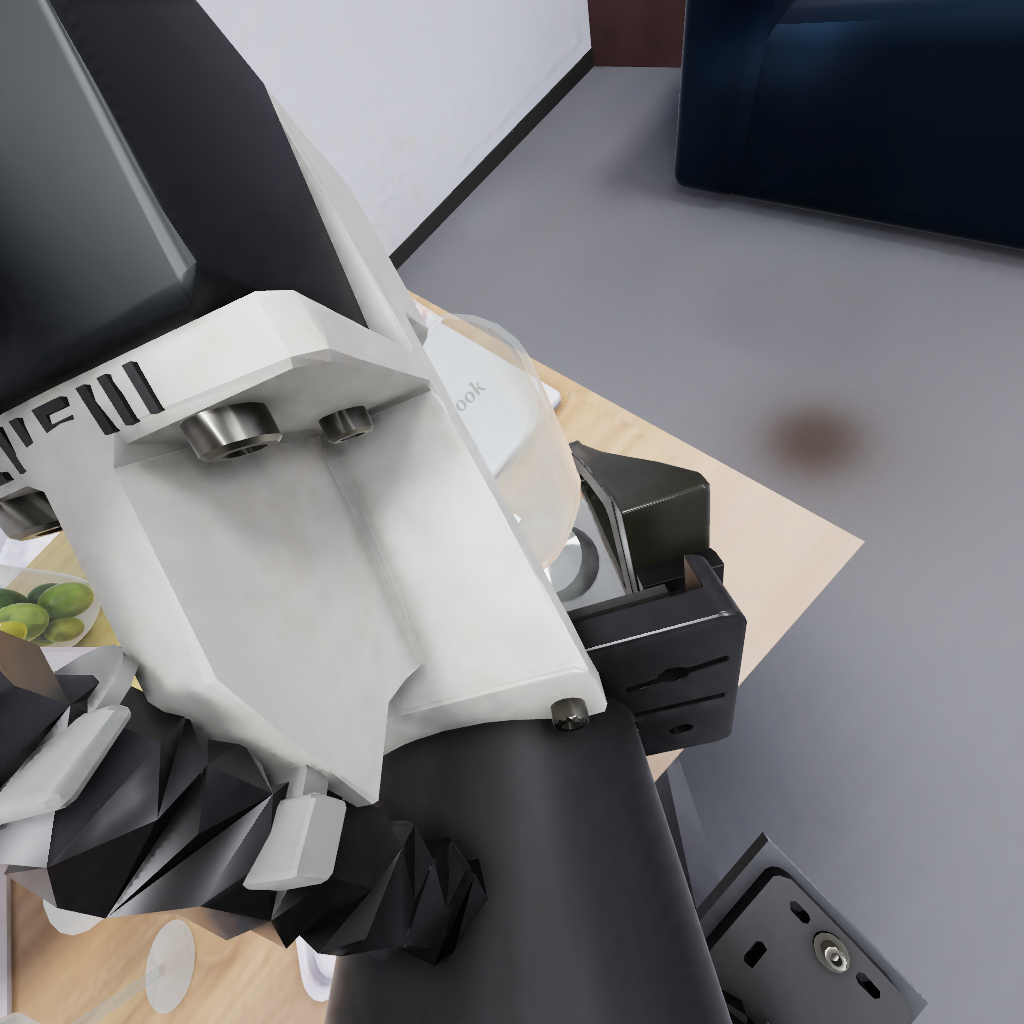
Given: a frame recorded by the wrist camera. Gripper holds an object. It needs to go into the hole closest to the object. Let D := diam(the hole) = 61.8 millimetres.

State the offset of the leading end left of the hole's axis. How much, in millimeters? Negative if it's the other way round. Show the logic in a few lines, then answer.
Leading end at (542, 555), hole at (559, 562)
Gap along the axis ≈ 12.3 mm
Pushed straight in, it lands at (546, 559)
Its miss has a component of 12.8 px left
Scale that way ≈ 1.23 px/mm
Offset = 12.8 / 1.23 = 10.4 mm
Final answer: 10.4

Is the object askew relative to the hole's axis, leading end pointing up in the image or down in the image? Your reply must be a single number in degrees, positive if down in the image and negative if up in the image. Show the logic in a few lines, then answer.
Leading end at (542, 555)
50 mm back along its center line: (530, 541)
If it were straight, that would be at (524, 538)
The difference has a component of 3.6 px down in the image
At about 1.48 px/mm, that's 3.6 / 1.48 = 2.4 mm
Its tail end leans asin(2.4 / 50) = 3° that way, so its leading end points up in the image
Final answer: -3

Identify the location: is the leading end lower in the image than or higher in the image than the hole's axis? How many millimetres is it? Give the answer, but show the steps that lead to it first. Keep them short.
Leading end at (542, 555), hole at (559, 562)
Gap along the axis ≈ 12.3 mm
Pushed straight in, it lands at (546, 559)
Its miss has a component of 4.0 px up in the image
Scale that way ≈ 1.23 px/mm
Offset = 4.0 / 1.23 = 3.3 mm
Final answer: higher, 3.3 mm

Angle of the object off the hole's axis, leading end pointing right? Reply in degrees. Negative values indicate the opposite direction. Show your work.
Leading end at (542, 555)
50 mm back along its center line: (530, 541)
If it were straight, that would be at (524, 538)
The difference has a component of 6.0 px right
At about 1.48 px/mm, that's 6.0 / 1.48 = 4.1 mm
Its tail end leans asin(4.1 / 50) = 5° that way, so its leading end points left
Final answer: -5

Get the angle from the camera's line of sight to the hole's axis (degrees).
17°
